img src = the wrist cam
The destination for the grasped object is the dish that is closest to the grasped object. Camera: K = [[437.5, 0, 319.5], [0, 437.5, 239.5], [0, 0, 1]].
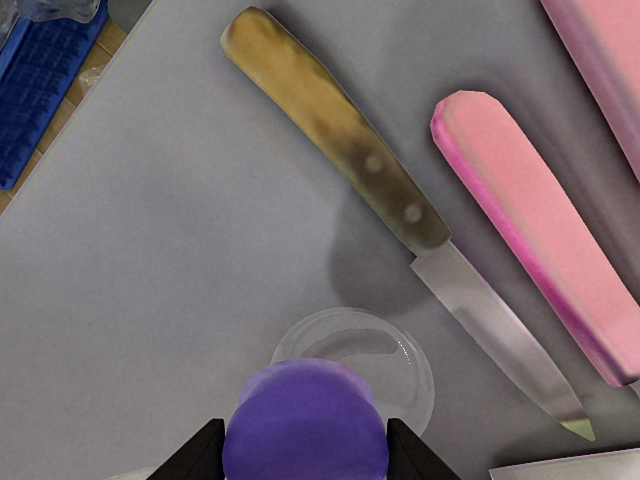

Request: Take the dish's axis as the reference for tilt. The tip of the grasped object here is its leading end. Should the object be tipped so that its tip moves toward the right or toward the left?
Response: Its tip should move toward the right.
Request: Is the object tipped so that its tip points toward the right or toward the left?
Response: Its tip points toward the left.
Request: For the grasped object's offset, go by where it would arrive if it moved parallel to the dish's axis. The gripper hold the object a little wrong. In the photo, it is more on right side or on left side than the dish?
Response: Left side
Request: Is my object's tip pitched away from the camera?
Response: No.
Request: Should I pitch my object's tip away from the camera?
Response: Yes.
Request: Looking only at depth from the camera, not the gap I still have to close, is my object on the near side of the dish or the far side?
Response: It's on the near side.
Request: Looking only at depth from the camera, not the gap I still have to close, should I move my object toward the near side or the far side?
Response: Toward the far side.
